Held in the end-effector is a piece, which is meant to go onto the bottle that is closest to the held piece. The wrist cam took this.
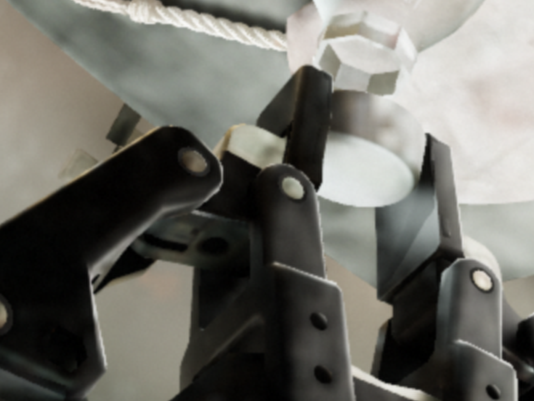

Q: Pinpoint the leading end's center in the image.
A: (361, 130)
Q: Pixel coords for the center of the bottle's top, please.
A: (360, 70)
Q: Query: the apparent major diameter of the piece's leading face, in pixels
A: 131 px
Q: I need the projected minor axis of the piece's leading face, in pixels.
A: 75 px
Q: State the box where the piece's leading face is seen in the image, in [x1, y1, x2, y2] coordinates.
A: [297, 88, 425, 168]
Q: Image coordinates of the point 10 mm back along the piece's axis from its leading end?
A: (352, 166)
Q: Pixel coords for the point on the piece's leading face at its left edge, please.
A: (297, 113)
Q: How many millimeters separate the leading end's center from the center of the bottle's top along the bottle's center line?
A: 19 mm
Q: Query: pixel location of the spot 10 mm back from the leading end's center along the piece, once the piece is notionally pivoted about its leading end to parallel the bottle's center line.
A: (349, 166)
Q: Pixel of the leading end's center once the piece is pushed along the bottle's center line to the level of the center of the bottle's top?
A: (380, 70)
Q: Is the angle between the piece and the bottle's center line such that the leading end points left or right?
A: Left
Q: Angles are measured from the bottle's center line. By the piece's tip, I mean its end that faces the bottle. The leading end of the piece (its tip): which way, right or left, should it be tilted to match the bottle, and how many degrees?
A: Right, 3.5°
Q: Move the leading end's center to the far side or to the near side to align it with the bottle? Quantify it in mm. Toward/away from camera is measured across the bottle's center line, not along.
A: Far side, 2 mm
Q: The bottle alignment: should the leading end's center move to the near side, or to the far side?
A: Far side
